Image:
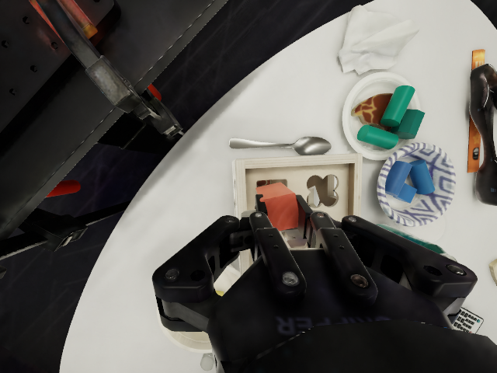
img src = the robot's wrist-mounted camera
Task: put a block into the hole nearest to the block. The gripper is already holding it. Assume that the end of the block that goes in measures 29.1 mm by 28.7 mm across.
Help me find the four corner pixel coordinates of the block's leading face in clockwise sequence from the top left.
(255, 187), (280, 181), (286, 206), (261, 212)
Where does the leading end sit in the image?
(270, 197)
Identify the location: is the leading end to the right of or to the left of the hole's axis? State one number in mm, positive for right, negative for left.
-2.0
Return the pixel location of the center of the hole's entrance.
(272, 195)
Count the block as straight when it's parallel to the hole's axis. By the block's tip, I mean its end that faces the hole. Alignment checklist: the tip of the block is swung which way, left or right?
right
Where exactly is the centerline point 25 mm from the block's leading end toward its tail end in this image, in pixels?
(274, 202)
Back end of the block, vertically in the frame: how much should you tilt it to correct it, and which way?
3°, up
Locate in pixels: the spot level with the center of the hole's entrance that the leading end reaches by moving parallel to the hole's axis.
(270, 196)
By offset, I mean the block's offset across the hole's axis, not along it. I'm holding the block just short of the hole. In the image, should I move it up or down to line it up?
up
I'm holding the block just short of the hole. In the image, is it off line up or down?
down
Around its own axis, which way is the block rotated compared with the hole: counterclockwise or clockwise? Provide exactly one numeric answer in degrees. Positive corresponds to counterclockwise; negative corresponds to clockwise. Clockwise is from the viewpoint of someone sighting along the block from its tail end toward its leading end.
11
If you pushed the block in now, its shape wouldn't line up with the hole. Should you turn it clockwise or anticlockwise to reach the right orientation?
Turn it clockwise.
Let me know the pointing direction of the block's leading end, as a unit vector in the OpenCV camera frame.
[-0.01, -0.16, 0.99]
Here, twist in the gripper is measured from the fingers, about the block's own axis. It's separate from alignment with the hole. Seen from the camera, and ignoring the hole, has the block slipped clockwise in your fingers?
No
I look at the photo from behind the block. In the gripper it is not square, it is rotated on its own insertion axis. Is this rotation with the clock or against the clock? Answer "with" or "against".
against
